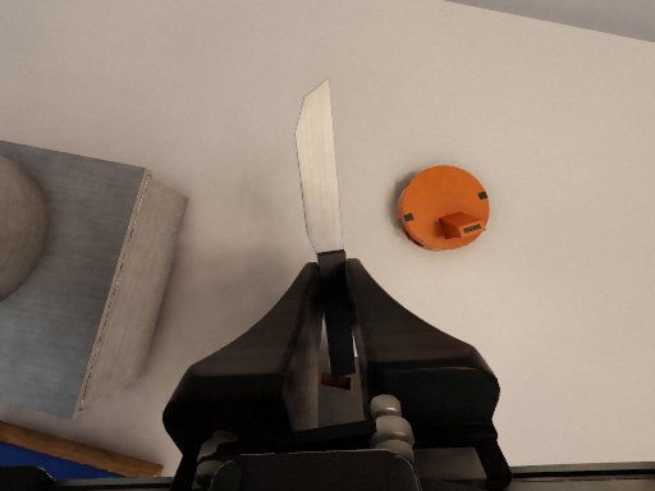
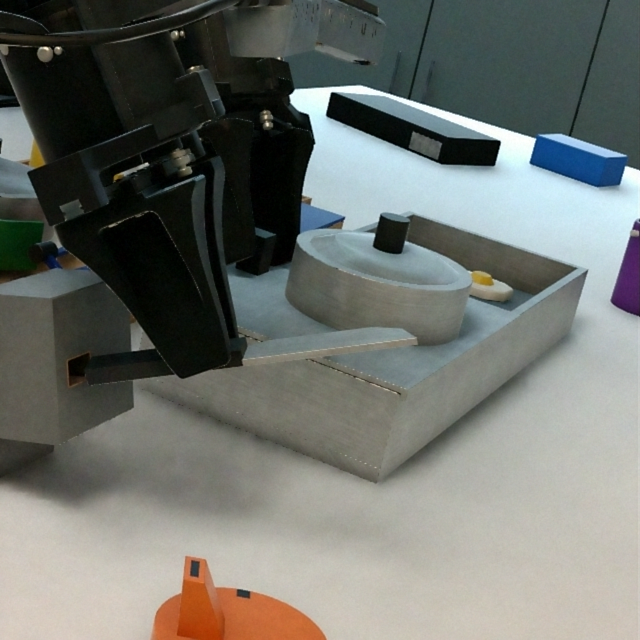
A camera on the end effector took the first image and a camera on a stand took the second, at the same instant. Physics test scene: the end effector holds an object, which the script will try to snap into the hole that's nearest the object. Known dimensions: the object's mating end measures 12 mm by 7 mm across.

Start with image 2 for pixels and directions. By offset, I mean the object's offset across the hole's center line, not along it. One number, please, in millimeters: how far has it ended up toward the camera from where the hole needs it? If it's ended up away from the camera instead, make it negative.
+2.2 mm

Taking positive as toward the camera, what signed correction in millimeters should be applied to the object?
-2.2 mm

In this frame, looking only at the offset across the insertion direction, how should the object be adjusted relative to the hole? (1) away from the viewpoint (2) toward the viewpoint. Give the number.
1

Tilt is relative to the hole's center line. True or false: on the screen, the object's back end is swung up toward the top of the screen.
True

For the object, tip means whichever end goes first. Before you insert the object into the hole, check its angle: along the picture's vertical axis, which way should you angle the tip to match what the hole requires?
Up

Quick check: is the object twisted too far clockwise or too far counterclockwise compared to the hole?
counterclockwise

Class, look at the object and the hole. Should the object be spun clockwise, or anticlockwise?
clockwise

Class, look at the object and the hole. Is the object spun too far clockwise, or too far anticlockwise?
anticlockwise

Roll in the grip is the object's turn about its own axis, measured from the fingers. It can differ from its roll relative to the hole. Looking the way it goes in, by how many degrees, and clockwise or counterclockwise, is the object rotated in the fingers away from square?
It's rotated 11° counterclockwise away from square.

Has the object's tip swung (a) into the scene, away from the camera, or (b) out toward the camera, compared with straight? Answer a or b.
b

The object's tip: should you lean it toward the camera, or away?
away

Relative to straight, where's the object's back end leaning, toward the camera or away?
It's leaning away from the camera.
